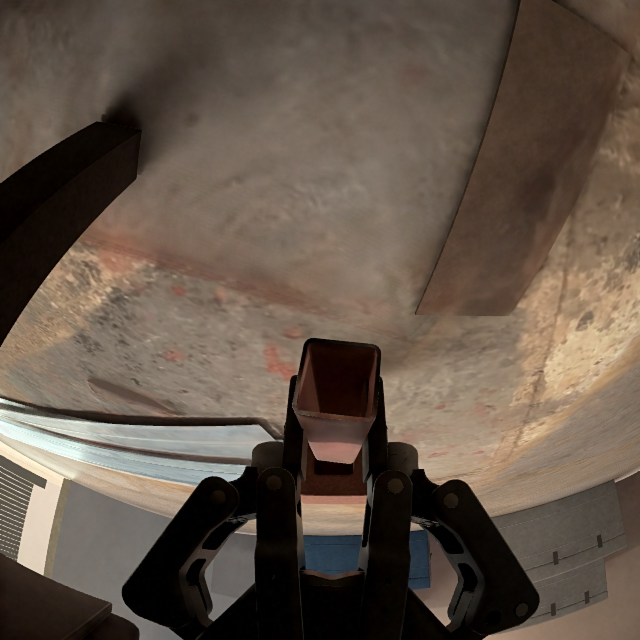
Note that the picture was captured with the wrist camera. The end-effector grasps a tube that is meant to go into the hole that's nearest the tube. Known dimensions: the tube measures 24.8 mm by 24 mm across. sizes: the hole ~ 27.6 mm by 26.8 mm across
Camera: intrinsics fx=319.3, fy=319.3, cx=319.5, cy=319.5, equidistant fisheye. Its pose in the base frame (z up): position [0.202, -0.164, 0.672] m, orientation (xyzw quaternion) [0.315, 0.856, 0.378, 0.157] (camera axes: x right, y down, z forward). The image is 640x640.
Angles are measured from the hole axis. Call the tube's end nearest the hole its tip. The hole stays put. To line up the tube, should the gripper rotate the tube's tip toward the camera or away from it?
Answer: Rotate the tip 10° toward the camera.
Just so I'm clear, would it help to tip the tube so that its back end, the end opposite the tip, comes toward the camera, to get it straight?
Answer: No
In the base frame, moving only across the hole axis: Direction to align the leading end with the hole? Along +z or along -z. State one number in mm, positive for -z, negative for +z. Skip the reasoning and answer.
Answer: -2.5
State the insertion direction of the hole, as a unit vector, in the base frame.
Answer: [0.62, 0.78, 0.00]
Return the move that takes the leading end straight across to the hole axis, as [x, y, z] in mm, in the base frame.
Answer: [1.8, -1.4, 2.5]
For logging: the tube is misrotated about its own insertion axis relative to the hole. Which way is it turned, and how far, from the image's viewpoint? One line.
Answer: clockwise 7 degrees
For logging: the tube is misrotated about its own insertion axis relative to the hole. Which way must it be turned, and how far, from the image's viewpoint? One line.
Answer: counterclockwise 7 degrees
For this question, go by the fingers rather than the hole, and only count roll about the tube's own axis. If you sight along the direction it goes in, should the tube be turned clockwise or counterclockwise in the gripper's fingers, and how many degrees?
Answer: Counterclockwise, 6 degrees
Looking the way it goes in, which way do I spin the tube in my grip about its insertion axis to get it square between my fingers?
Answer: Counterclockwise
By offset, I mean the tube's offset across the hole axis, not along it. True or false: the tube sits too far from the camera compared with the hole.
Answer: True
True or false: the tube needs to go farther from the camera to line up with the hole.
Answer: False
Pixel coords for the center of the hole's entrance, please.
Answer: (333, 454)
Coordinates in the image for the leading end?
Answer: (336, 442)
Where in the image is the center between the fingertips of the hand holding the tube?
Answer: (336, 386)
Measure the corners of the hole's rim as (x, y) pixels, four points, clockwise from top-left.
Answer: (313, 435), (353, 435), (354, 474), (311, 474)
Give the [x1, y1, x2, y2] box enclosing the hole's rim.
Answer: [311, 435, 354, 474]
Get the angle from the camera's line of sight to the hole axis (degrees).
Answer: 18
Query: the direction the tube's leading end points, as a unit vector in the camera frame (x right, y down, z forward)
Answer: [0.04, 0.53, 0.85]
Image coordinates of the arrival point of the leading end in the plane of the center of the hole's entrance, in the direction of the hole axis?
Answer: (336, 451)
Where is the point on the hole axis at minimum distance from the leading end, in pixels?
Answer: (333, 446)
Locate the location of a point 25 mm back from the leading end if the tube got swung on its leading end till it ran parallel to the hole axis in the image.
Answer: (336, 426)
